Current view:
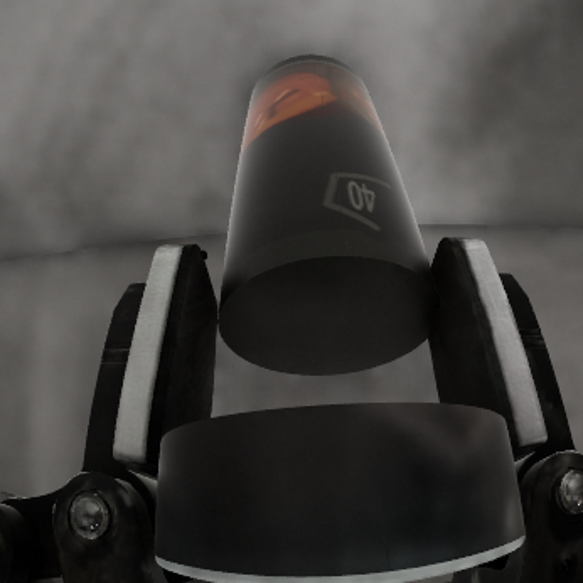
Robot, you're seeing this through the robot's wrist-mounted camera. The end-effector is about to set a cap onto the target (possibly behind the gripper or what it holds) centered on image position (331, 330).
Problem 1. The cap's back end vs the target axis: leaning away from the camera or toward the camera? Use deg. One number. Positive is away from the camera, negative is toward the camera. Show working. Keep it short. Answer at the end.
If it were straight, the cap would be seen about 79° from end-on
It's seen about 79° from end-on
Its back end leans 79 - 79 = 0°
=> 0

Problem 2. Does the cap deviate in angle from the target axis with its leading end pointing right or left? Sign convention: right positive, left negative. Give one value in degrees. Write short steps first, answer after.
Leading end at [334, 456]
10 mm back along its center line: [339, 538]
If it were straight, that would be at [341, 538]
The difference has a component of 1.9 px left
At about 8.82 px/mm, that's 1.9 / 8.82 = 0.2 mm
Its back end leans asin(0.2 / 10) = 1° that way, so its leading end points right
=> 1

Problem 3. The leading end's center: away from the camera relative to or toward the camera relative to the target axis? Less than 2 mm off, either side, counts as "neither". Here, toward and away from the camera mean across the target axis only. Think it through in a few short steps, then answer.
Leading end at [334, 456], target at [331, 330]
Gap along the axis ≈ 25.5 mm
Pushed straight on, it lands at [321, 284]
Its miss has a component of 46.2 px toward the camera
Scale that way ≈ 3.33 px/mm
Offset = 46.2 / 3.33 = 13.9 mm
=> toward
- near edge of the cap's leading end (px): [327, 404]
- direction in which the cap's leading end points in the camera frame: [-0.04, -0.85, 0.53]
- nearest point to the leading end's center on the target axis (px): [343, 472]
